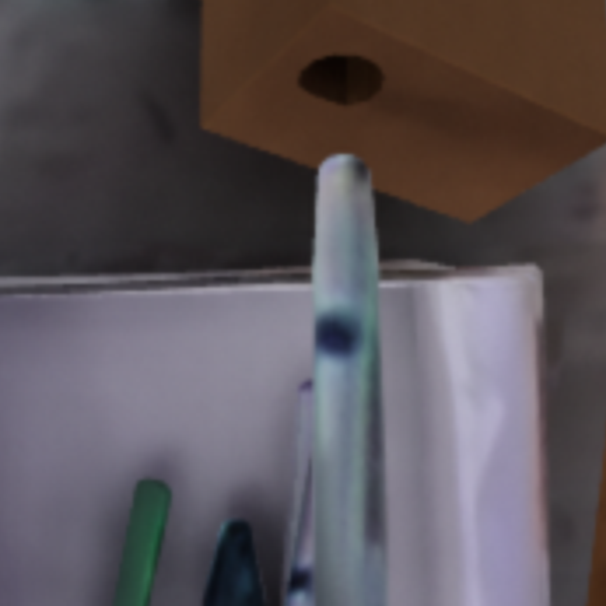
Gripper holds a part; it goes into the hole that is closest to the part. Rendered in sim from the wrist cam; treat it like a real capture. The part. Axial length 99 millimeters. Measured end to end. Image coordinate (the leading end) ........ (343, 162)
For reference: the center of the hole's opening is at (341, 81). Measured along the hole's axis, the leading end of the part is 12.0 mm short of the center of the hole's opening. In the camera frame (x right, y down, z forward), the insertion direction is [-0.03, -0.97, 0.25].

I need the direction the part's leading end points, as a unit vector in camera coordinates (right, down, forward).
[-0.02, -0.95, 0.31]
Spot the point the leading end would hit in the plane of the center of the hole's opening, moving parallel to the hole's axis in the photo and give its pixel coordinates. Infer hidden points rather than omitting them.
(341, 80)
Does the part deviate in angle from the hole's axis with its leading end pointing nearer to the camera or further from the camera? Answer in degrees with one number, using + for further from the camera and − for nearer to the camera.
4
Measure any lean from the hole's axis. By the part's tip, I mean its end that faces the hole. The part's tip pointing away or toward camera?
away
